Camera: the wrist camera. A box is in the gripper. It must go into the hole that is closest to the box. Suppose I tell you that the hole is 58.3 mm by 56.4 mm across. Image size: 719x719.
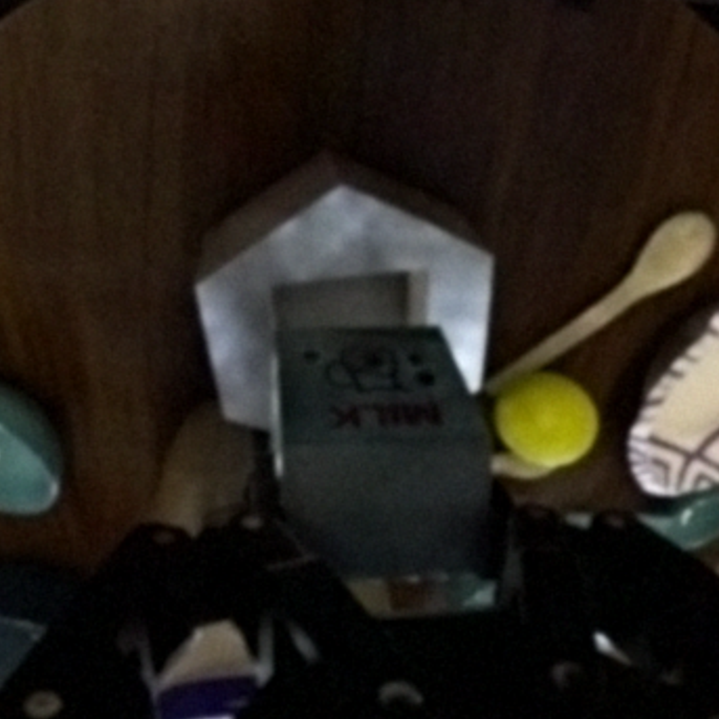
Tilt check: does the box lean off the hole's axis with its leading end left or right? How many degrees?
0°
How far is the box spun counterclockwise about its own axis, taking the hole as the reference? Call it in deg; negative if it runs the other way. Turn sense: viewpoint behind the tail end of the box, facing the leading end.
-7
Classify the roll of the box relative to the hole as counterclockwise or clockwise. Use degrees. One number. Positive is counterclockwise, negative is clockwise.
-7
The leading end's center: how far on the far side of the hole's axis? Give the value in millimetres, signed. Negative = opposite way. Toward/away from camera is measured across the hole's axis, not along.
-4.8
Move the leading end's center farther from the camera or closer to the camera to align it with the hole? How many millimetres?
Farther, 4.8 mm
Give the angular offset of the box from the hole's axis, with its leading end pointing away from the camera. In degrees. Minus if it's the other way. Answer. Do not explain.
1
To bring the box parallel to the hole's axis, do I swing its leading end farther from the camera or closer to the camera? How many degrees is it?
Closer, 1°
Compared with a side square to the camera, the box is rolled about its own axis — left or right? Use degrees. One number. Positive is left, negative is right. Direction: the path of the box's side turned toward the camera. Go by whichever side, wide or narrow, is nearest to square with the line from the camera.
-15
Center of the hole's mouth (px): (352, 341)
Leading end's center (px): (351, 387)
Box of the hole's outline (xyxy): [265, 268, 429, 407]
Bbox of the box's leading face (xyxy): [271, 323, 440, 445]
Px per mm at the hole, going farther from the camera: 2.2
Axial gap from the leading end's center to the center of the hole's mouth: 31.9 mm
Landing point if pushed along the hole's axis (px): (338, 334)
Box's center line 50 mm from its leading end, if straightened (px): (376, 505)
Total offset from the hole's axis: 6.3 mm
